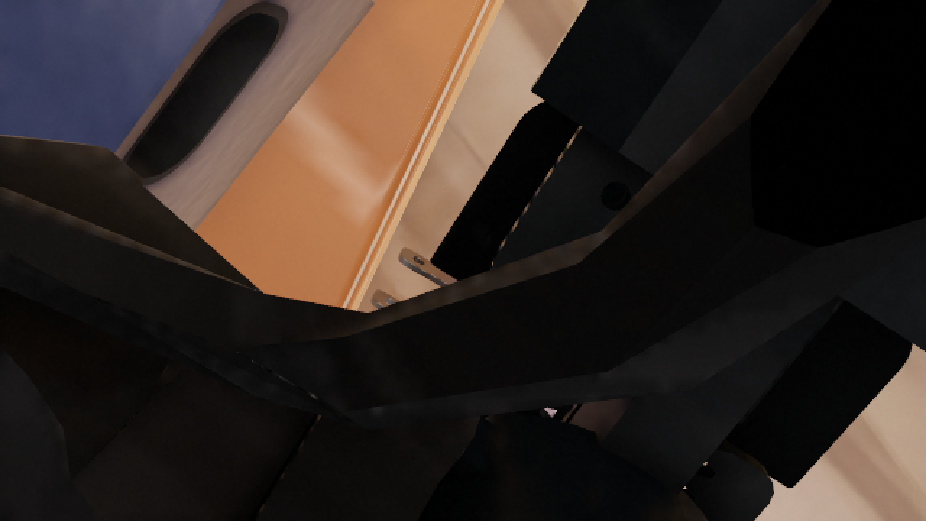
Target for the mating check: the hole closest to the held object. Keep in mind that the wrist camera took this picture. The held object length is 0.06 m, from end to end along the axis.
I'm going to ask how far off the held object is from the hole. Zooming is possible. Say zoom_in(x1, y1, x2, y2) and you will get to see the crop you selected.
zoom_in(10, 0, 450, 440)
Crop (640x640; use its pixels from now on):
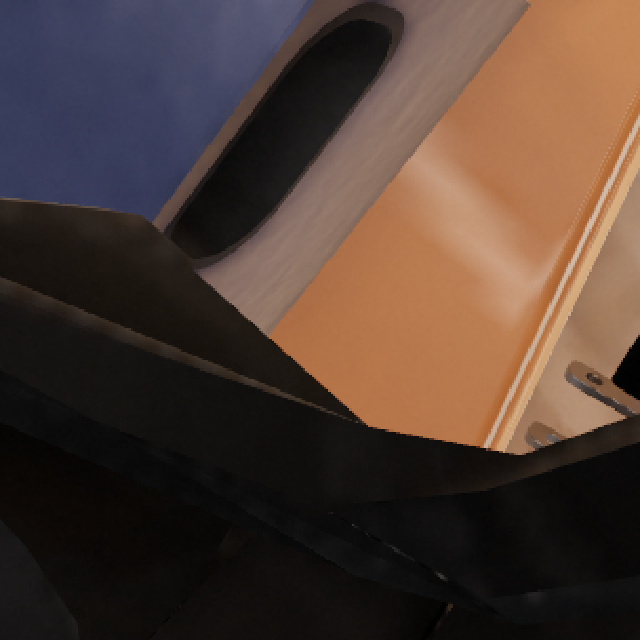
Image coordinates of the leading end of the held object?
(546, 399)
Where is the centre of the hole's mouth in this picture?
(282, 144)
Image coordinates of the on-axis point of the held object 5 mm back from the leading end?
(574, 415)
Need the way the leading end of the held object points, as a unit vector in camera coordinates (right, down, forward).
[-0.85, -0.49, -0.20]
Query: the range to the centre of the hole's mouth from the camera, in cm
17.1 cm
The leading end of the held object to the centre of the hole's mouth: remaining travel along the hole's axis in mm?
53.4 mm
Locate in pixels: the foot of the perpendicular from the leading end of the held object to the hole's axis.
(559, 386)
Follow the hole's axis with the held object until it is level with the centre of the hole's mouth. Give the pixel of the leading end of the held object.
(282, 168)
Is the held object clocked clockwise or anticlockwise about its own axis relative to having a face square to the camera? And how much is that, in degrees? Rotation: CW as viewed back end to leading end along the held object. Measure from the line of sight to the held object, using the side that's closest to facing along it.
anticlockwise, 26°
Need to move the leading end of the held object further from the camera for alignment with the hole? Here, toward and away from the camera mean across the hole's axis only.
no
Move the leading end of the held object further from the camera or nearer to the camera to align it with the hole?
nearer
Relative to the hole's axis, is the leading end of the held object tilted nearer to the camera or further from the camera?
nearer
